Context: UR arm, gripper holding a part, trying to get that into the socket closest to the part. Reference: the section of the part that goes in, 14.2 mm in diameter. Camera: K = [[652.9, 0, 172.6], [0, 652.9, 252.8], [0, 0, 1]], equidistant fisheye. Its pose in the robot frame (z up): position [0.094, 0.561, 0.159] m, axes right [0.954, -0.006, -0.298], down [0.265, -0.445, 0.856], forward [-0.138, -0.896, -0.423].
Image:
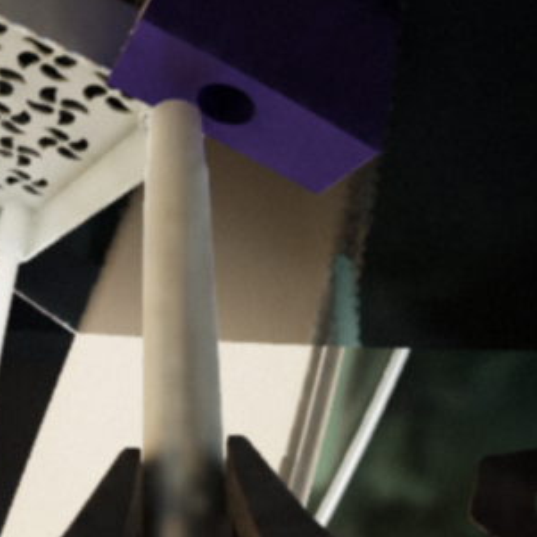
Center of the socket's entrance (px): (225, 105)
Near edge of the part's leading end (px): (179, 97)
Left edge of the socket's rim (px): (196, 94)
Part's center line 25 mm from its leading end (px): (177, 199)
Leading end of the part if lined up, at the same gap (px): (215, 134)
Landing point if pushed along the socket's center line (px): (186, 86)

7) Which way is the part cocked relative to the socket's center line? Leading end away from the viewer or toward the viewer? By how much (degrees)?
Away, 8°

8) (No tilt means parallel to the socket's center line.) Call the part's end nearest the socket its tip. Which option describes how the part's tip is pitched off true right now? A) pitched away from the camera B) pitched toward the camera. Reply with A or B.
A

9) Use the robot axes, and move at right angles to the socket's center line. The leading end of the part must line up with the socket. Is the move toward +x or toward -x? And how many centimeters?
+x, 1.04 cm

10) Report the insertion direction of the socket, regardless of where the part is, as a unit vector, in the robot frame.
[0.00, 0.00, -1.00]

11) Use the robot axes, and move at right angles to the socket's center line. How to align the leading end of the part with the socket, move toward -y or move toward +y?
-y

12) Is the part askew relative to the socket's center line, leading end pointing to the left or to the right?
Left

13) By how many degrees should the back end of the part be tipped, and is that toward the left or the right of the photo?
17°, toward the left.

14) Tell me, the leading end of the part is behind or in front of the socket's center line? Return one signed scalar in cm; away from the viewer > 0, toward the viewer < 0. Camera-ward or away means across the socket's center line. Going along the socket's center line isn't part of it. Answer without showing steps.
-0.15

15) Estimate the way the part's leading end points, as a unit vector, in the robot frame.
[-0.31, -0.08, -0.95]
